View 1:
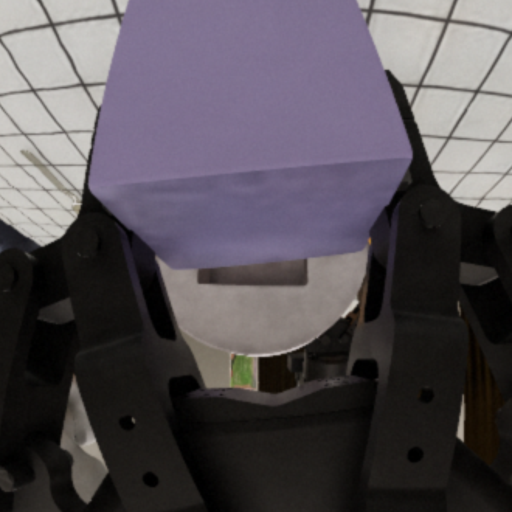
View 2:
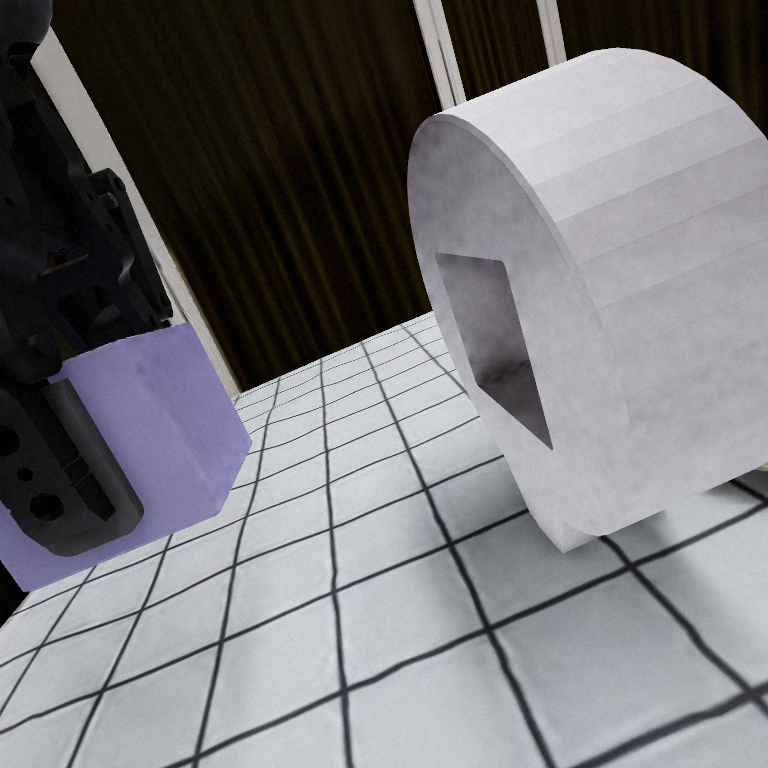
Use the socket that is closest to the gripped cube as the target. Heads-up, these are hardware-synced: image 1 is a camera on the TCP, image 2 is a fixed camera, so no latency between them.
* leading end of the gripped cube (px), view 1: [259, 184]
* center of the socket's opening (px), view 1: [253, 236]
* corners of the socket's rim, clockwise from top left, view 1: [205, 190], [306, 191], [307, 286], [196, 283]
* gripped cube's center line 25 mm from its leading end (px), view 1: [254, 132]
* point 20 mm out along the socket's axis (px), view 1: [250, 221]
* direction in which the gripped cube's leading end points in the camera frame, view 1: [-0.03, 0.46, 0.89]
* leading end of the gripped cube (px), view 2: [204, 403]
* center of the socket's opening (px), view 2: [486, 339]
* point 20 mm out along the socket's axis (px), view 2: [422, 366]
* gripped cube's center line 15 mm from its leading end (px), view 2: [155, 423]
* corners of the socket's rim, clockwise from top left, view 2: [433, 251], [504, 261], [554, 452], [476, 384]
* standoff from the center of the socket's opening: 81.3 mm
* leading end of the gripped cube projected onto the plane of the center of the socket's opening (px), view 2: [463, 293]
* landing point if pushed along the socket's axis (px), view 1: [268, 261]

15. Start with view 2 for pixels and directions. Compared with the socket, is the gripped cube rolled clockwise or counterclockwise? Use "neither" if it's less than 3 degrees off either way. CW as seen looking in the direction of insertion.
counterclockwise

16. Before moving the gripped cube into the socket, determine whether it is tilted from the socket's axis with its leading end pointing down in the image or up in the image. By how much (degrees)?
0.1 degrees up

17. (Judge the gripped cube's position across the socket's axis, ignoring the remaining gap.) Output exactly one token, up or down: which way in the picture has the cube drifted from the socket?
up

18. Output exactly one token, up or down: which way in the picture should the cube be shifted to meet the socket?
down

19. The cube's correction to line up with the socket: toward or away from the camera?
Toward

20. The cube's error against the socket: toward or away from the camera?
Away

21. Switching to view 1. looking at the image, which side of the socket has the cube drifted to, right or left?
right

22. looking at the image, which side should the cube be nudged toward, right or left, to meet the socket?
left
